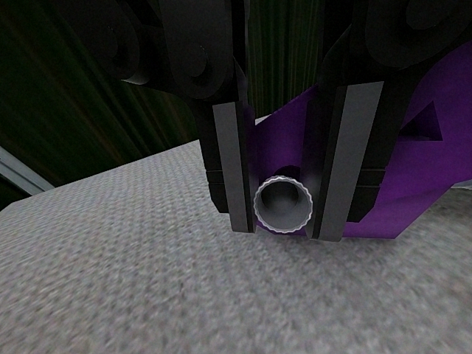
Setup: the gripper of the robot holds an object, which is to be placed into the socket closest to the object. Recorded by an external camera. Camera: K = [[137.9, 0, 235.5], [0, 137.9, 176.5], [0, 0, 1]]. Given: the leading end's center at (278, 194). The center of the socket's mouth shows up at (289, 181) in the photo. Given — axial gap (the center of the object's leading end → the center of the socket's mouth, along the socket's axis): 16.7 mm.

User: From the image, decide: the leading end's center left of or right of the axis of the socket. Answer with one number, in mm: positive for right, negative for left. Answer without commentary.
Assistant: -5
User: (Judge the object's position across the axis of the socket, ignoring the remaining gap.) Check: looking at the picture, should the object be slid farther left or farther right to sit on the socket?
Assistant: Farther right
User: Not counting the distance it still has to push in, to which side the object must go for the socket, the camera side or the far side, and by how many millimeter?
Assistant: To the far side, 3 mm.
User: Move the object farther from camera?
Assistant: Yes
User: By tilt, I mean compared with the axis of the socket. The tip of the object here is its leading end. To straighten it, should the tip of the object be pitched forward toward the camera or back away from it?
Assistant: The tip should be pitched forward toward the camera.
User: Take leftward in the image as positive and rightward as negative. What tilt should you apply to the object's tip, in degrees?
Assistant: -5°
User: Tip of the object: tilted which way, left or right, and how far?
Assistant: 5° to the left
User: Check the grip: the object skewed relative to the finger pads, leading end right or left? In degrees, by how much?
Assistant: 0 degrees
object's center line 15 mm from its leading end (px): (281, 204)
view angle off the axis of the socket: 28 degrees
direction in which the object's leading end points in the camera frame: [0.25, -0.06, 0.97]
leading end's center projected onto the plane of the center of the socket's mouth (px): (279, 175)
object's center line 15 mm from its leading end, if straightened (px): (277, 223)
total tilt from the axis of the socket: 23 degrees
